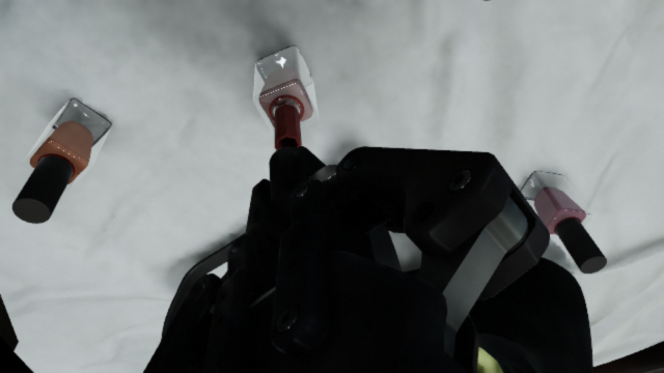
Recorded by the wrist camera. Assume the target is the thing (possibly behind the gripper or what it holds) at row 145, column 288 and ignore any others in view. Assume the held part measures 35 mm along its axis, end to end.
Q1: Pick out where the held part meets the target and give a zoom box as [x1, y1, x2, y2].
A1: [250, 70, 360, 180]
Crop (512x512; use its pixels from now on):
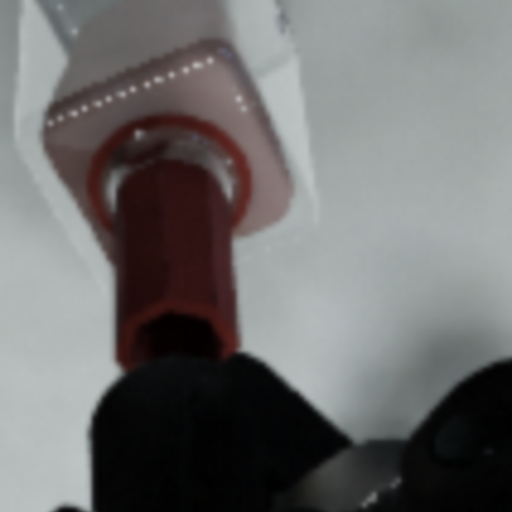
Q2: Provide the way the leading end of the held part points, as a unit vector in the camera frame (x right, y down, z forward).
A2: [-0.14, -0.52, 0.84]
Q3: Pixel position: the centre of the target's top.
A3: (177, 351)
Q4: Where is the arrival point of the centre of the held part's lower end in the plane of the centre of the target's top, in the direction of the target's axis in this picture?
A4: (174, 328)
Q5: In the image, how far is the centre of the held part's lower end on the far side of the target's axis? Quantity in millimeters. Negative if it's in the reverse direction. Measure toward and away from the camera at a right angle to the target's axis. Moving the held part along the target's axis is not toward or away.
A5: -2.7
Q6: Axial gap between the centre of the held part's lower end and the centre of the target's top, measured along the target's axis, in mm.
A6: 17.6 mm
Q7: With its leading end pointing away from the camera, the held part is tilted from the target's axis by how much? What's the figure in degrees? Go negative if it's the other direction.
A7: +8
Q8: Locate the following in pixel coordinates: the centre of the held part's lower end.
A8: (178, 435)
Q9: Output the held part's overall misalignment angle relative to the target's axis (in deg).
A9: 8
